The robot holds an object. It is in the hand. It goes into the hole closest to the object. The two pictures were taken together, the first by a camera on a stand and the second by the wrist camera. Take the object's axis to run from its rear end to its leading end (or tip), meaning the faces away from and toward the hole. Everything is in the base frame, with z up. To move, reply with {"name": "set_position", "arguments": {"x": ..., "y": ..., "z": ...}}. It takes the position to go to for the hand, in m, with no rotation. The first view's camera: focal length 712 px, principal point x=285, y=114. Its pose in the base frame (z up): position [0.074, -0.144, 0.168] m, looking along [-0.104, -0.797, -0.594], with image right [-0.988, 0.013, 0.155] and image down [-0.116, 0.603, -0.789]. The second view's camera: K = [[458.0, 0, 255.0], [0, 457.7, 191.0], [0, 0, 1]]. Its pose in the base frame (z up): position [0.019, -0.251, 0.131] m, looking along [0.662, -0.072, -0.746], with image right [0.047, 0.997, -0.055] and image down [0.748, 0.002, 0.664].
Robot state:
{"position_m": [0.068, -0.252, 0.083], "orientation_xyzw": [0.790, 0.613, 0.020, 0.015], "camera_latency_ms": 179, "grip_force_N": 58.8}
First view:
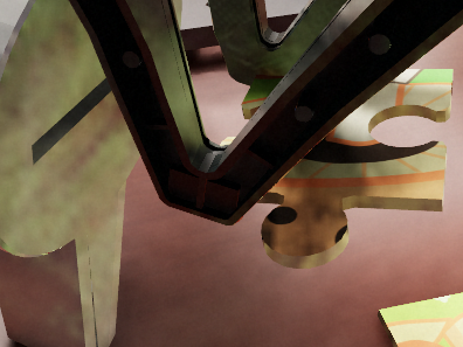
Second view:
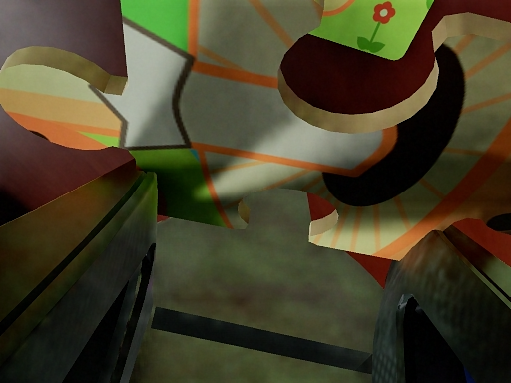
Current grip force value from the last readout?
58.8 N
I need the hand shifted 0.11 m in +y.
{"name": "set_position", "arguments": {"x": 0.068, "y": -0.142, "z": 0.083}}
